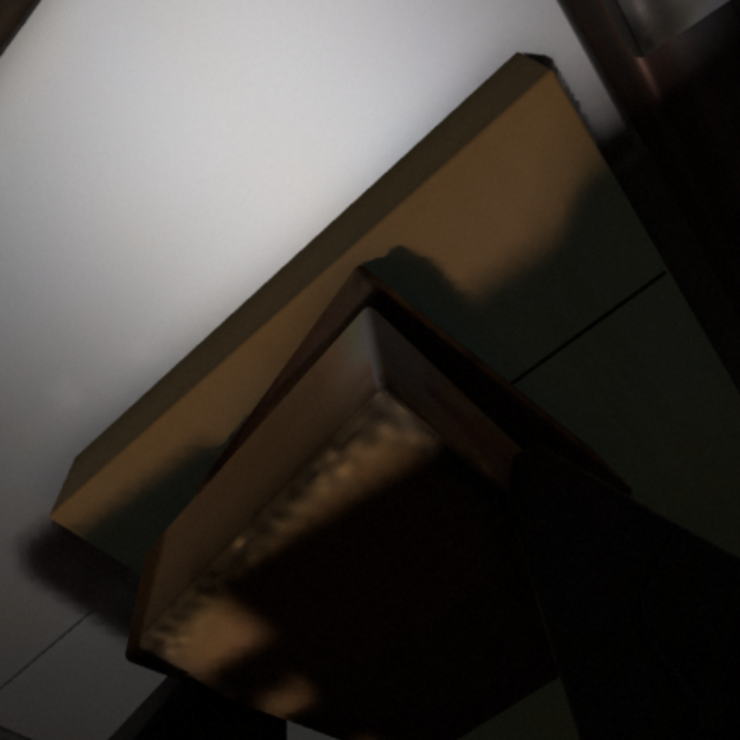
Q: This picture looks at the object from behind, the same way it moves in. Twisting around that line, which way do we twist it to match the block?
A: Counterclockwise.

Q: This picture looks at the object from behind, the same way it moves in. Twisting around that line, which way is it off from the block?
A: Clockwise.

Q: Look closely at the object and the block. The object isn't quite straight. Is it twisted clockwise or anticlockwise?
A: clockwise

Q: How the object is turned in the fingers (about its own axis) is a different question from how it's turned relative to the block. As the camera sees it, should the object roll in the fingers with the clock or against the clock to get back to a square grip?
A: with the clock

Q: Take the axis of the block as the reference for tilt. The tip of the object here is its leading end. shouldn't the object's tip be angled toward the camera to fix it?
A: no

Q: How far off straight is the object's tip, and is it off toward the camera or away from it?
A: 1.9°, toward the camera

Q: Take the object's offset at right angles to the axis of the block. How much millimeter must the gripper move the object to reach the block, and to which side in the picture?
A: 4 mm to the right

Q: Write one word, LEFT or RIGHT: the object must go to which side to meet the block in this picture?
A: RIGHT

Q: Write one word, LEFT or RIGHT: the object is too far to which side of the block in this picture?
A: LEFT
